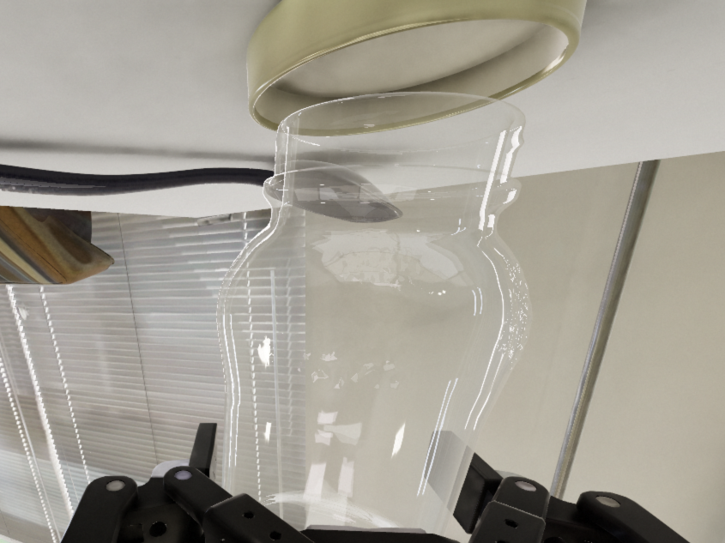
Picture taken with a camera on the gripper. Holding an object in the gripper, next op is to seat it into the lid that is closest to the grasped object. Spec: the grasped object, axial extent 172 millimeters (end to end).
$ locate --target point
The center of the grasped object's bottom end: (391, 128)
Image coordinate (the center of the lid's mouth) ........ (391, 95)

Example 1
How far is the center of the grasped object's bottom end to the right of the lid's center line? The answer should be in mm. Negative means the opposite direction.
0.5
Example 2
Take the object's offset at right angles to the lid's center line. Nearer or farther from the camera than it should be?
farther
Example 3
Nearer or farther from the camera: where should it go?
nearer
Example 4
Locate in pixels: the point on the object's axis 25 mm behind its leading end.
(373, 234)
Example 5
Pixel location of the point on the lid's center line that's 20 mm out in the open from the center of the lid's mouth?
(385, 194)
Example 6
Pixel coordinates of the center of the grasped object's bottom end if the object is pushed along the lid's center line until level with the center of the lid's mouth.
(392, 109)
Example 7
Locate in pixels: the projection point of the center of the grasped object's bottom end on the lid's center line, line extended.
(390, 117)
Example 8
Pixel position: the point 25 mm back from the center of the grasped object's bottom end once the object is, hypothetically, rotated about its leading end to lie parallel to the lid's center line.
(384, 234)
